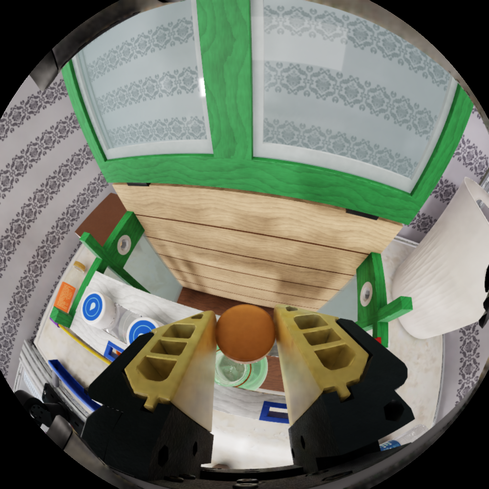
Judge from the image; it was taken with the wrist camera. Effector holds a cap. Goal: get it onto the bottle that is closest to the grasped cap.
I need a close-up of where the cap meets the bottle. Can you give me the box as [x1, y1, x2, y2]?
[150, 280, 310, 440]
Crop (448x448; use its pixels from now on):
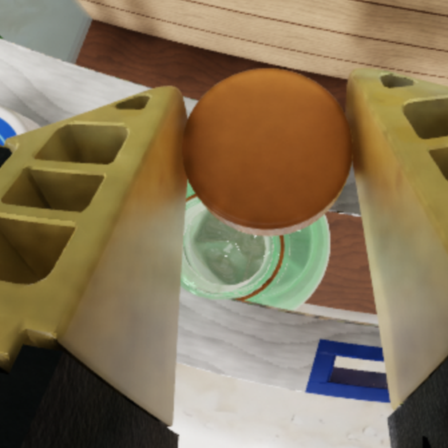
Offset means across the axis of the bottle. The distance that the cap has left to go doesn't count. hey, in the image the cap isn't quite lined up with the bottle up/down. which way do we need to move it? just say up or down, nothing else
down
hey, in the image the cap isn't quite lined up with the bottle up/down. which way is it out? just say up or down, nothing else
up
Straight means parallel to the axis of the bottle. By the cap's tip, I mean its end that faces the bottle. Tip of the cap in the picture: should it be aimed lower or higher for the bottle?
higher
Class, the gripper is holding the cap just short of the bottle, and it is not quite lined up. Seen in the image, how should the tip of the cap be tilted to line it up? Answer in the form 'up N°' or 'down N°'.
up 5°
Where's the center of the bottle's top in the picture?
(215, 247)
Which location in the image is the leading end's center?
(268, 159)
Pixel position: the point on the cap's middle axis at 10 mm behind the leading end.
(267, 147)
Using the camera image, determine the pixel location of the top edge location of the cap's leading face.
(268, 87)
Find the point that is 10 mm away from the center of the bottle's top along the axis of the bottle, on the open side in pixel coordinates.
(210, 248)
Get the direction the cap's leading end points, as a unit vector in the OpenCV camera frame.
[0.03, 0.64, 0.77]
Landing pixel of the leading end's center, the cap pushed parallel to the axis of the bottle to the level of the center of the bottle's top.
(270, 170)
